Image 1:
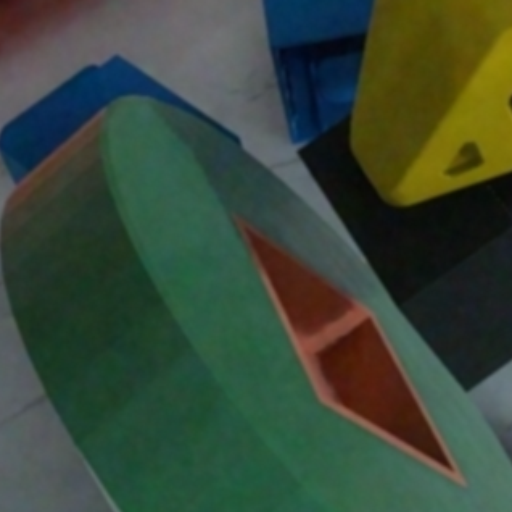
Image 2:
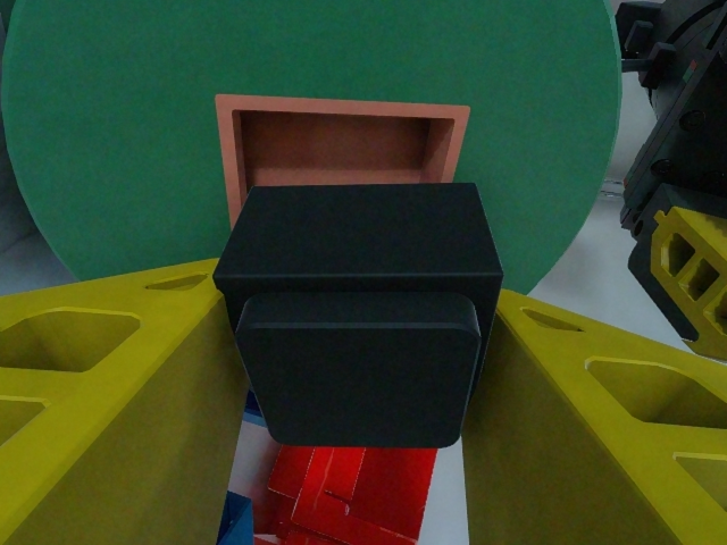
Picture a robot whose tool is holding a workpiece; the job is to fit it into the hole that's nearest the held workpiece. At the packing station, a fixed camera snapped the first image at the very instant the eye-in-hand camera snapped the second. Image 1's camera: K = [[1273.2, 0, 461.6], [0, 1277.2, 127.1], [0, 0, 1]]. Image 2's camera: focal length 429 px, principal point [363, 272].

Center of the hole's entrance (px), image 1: [349, 349]
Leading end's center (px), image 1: [382, 274]
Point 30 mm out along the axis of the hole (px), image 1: [505, 218]
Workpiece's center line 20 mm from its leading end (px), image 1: [493, 195]
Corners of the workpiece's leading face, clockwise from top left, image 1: [294, 150], [370, 247], [466, 394], [397, 309]
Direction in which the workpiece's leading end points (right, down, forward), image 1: [-0.82, 0.57, -0.07]
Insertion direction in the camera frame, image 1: [-0.76, 0.65, 0.08]
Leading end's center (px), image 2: [366, 268]
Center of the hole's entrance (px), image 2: [341, 210]
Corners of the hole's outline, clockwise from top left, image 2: [231, 109], [455, 118], [417, 281], [249, 285]
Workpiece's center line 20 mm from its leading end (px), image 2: [361, 370]
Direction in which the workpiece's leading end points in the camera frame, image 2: [0.04, -0.67, 0.75]
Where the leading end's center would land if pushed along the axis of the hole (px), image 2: [357, 231]
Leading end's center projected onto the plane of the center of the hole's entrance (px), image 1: [327, 321]

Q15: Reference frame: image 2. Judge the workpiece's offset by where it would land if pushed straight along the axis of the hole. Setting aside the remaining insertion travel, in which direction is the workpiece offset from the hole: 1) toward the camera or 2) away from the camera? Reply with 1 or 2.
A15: 2

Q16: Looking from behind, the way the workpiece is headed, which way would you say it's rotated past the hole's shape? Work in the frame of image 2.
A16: Counterclockwise.

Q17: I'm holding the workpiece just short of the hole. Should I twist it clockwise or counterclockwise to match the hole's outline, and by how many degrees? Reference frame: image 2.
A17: Clockwise, 8 degrees.

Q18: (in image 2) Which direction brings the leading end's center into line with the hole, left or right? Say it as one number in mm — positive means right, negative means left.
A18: -2.0

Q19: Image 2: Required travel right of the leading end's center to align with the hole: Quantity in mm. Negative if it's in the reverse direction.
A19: -2.0

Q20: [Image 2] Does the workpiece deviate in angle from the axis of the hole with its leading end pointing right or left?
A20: Right

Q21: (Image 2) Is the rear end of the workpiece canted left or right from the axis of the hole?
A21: Left

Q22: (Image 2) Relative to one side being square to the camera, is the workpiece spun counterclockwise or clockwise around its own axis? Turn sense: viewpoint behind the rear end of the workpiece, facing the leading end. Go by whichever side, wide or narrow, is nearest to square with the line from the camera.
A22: Counterclockwise

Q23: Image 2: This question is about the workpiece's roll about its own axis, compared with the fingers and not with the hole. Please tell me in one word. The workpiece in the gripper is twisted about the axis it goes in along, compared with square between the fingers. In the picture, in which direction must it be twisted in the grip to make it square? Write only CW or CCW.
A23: CW

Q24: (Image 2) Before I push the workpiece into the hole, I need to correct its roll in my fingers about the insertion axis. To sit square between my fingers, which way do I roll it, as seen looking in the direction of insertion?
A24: Clockwise

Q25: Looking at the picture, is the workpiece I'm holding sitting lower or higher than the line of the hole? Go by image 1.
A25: higher

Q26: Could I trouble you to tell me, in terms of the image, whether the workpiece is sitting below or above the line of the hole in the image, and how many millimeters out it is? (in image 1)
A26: Above, 5.3 mm
